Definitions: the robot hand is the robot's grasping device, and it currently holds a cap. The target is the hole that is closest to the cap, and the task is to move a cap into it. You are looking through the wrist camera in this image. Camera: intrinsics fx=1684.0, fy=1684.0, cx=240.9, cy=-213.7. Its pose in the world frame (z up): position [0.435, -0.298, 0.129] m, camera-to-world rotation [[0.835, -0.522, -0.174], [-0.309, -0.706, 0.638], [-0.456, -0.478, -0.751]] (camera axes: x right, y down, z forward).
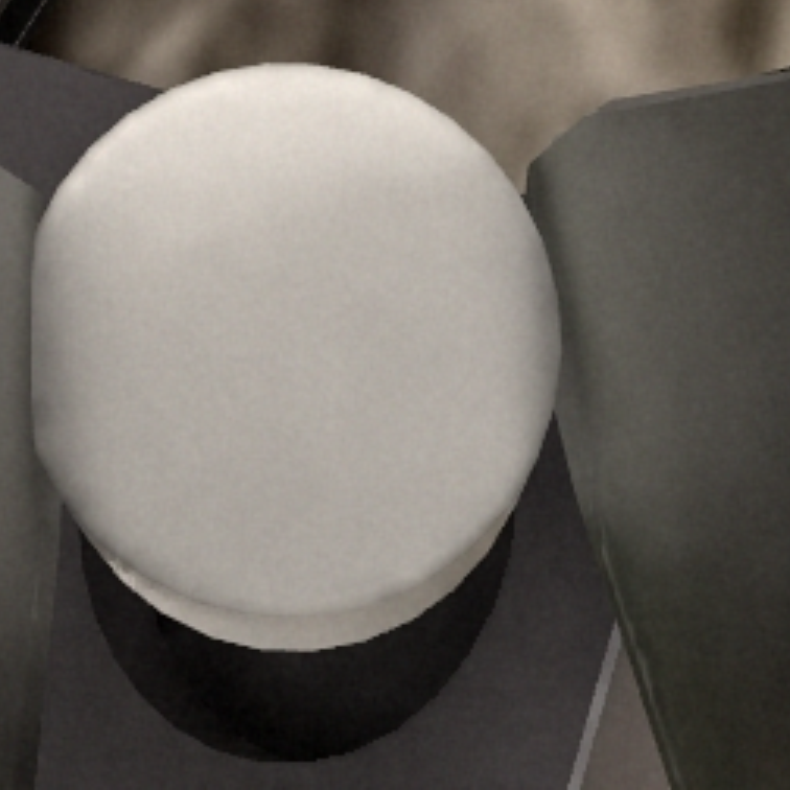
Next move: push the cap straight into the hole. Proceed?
Not yet. Swing the cap's back end 10.9° toward the bottom of the picture and 22.2° to the far side, pivoting on its leading end. Shift the cap 5.8 mm toward the bottom of the picture and 4.3 mm to the far side. Then push it straight in.
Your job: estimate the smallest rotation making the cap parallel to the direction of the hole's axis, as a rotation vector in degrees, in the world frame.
[-8, -23, 0]
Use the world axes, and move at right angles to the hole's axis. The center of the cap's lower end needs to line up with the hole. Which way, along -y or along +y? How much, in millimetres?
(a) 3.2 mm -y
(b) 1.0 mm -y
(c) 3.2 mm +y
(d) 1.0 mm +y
b
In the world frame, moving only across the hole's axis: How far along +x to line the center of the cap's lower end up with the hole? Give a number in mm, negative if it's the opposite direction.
-7.2
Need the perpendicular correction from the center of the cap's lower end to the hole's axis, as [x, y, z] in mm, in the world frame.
[-7.2, -1.0, 0.0]
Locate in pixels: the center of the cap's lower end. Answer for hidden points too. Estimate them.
[290, 382]
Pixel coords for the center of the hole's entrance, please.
[285, 484]
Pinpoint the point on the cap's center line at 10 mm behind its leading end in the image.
[287, 337]
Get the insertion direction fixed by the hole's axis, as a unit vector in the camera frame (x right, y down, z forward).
[0.46, 0.48, 0.75]
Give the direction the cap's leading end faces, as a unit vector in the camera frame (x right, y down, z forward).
[0.04, 0.55, 0.83]
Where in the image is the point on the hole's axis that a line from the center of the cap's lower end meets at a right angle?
[198, 450]
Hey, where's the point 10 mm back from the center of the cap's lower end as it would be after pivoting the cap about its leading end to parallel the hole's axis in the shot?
[214, 345]
